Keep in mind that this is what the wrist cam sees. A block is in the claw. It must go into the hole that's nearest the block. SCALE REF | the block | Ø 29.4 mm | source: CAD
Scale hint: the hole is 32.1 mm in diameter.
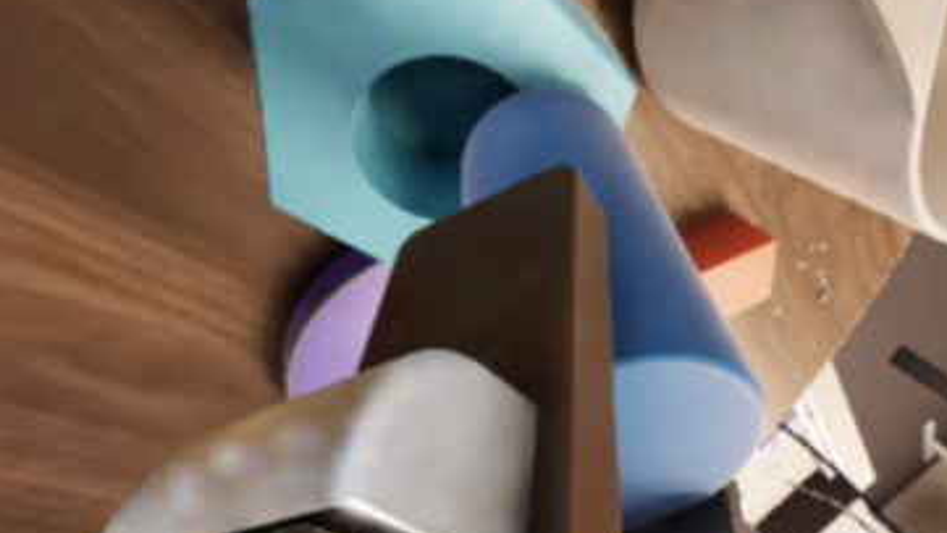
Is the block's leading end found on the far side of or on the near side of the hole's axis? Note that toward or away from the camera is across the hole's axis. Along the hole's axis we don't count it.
Far side

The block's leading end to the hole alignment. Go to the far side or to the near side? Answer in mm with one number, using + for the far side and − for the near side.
-3.4

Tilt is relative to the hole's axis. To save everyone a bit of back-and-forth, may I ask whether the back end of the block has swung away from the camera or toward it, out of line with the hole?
Toward

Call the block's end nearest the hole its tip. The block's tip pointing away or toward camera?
away

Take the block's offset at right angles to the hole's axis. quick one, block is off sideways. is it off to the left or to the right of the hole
to the right

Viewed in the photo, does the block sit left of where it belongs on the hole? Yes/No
No

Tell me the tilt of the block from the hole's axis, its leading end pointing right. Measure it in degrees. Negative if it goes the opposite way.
-1

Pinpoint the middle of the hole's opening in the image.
(450, 148)

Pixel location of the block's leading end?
(546, 169)

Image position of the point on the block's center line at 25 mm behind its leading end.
(568, 251)

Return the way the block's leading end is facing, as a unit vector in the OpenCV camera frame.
[-0.18, -0.64, 0.75]

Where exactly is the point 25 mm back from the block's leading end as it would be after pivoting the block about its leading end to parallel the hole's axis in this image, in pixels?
(567, 261)

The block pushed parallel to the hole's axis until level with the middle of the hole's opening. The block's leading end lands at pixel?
(544, 158)
